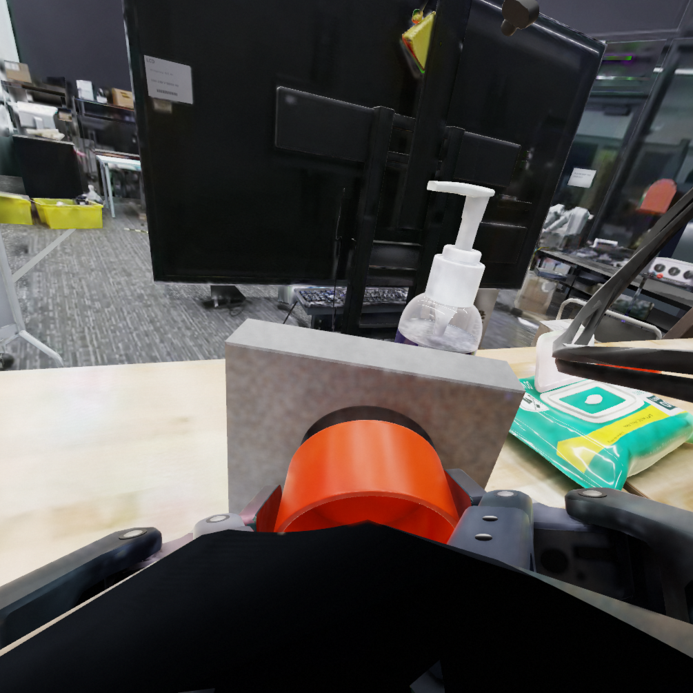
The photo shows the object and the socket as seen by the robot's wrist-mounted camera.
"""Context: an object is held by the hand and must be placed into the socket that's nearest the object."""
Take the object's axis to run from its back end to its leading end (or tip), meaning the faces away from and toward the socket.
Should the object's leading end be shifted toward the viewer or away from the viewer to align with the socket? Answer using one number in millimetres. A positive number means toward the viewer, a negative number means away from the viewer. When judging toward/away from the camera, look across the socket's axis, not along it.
-9.4
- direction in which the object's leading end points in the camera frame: [-0.01, -0.53, 0.85]
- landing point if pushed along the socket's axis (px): [367, 447]
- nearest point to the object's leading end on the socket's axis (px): [365, 492]
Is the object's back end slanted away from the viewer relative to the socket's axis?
yes
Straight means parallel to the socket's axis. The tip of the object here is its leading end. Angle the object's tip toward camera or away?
away
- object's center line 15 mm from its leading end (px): [366, 507]
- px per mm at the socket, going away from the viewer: 1.7
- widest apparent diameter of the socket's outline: 139 px
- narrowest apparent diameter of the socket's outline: 106 px
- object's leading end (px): [364, 475]
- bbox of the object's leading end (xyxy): [289, 417, 440, 521]
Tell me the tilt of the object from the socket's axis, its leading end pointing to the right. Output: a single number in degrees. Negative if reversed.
-5
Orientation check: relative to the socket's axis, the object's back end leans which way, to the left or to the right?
right
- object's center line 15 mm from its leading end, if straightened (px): [362, 505]
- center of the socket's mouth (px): [367, 463]
